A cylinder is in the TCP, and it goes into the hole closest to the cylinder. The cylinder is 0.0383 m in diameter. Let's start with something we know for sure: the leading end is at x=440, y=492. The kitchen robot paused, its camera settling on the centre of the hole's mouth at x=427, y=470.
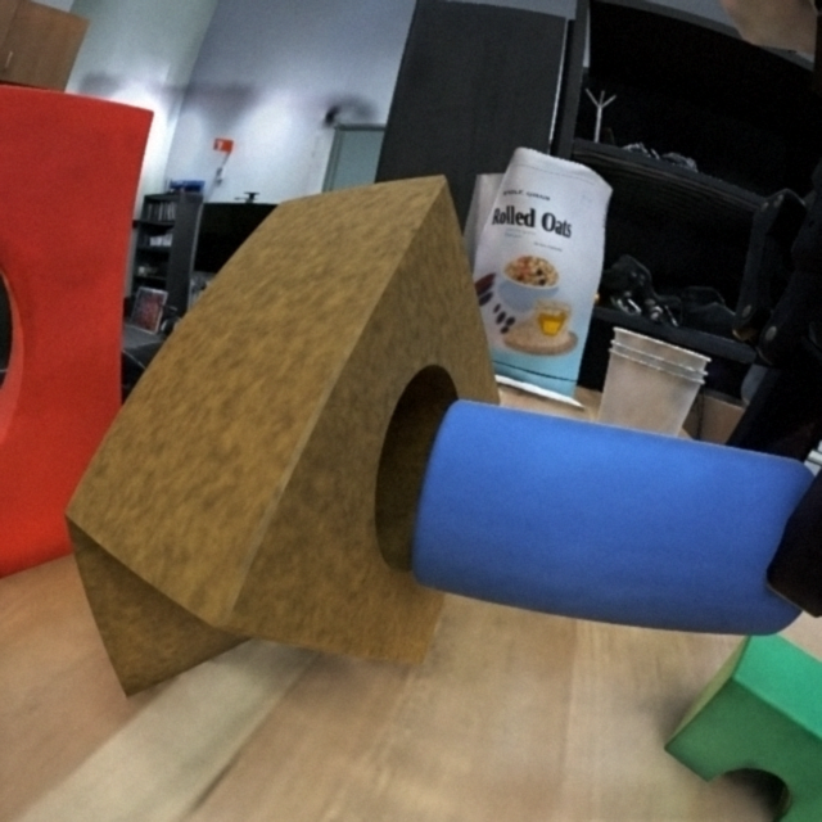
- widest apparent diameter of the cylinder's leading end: 190 px
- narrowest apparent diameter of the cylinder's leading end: 34 px
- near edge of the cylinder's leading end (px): x=418, y=492
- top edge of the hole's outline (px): x=445, y=369
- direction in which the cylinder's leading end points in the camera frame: [-0.95, -0.17, 0.27]
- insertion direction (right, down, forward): [-0.91, -0.11, 0.41]
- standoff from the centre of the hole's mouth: 3.8 mm
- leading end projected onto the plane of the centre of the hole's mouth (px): x=422, y=489
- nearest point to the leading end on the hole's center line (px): x=444, y=473

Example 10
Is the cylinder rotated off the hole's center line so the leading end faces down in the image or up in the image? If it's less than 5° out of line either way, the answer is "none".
none

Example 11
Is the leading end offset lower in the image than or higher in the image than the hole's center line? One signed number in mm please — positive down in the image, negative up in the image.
4.0

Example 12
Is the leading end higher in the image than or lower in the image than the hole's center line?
lower

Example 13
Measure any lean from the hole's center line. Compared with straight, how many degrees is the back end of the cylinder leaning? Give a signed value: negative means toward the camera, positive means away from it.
+9°

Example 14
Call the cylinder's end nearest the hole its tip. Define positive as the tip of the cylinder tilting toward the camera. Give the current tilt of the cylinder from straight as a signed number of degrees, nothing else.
9
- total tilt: 9°
